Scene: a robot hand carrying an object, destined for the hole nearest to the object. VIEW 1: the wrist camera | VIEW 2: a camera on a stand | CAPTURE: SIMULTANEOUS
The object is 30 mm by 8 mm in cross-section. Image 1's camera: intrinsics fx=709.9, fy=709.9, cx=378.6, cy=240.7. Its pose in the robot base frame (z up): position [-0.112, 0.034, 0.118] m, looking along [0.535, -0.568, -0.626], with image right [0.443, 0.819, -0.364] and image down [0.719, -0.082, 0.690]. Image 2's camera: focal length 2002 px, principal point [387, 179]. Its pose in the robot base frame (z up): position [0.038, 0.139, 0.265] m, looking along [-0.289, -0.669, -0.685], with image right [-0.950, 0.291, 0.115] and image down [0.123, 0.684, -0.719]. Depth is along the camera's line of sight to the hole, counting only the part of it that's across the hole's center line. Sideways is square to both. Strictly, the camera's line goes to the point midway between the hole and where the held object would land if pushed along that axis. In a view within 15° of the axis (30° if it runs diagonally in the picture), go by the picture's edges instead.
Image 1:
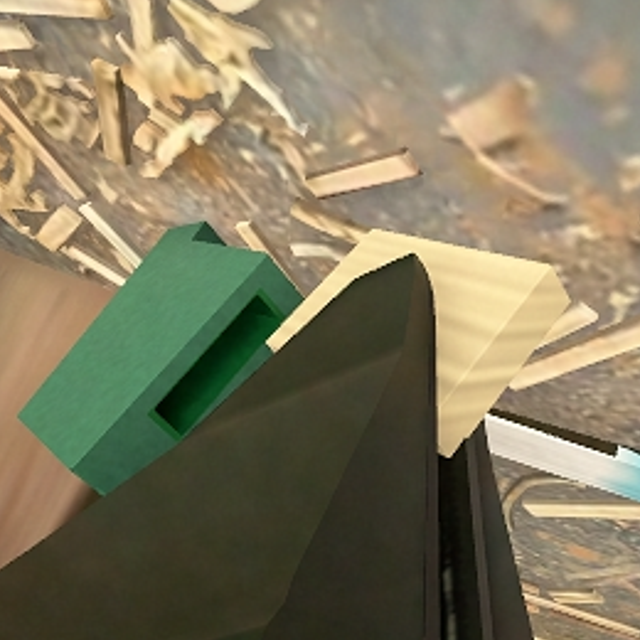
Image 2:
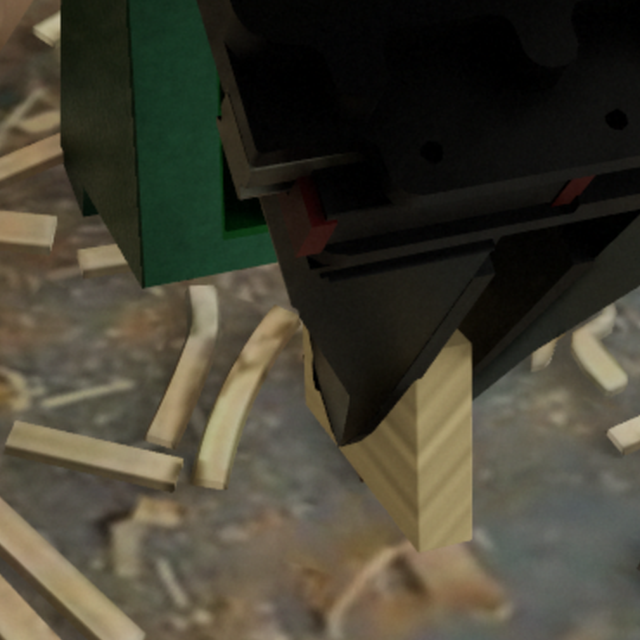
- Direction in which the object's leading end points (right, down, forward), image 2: [-0.38, -0.36, 0.86]
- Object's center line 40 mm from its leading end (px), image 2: [432, 436]
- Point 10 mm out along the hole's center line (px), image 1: [245, 373]
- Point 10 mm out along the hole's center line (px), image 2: [270, 168]
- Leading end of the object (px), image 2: [326, 311]
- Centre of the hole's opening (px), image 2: [248, 140]
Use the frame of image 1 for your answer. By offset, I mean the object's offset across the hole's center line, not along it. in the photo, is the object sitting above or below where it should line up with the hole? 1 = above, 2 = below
1
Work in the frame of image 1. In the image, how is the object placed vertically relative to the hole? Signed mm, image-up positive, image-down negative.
+18.6 mm
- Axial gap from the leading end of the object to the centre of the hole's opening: 22.9 mm
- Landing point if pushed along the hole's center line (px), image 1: [268, 282]
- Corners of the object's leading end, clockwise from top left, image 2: [297, 224], [349, 215], [354, 394], [305, 404]
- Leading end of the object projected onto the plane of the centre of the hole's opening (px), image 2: [276, 241]
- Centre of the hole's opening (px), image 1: [220, 362]
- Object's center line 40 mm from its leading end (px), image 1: [483, 352]
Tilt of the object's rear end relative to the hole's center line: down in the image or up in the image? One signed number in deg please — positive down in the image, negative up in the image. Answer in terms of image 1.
4
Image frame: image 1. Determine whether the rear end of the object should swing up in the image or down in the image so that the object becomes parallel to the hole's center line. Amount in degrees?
Up, 4°
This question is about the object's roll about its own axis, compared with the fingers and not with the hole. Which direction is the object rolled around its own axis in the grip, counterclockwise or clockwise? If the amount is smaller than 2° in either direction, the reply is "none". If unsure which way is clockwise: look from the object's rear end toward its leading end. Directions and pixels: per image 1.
none
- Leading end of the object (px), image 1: [332, 297]
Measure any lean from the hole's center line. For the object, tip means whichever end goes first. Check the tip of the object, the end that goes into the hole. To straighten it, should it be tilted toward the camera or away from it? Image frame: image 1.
Toward the camera
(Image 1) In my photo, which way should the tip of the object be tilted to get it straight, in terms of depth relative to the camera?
Toward the camera
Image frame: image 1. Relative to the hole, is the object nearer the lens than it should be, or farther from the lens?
Farther
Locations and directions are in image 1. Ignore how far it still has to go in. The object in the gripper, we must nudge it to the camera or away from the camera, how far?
To the camera, 4.6 mm.
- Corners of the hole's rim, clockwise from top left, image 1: [257, 293], [280, 320], [181, 436], [153, 409]
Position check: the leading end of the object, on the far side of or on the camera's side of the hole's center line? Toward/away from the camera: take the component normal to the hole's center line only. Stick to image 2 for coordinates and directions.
Far side
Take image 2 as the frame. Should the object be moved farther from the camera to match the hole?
No
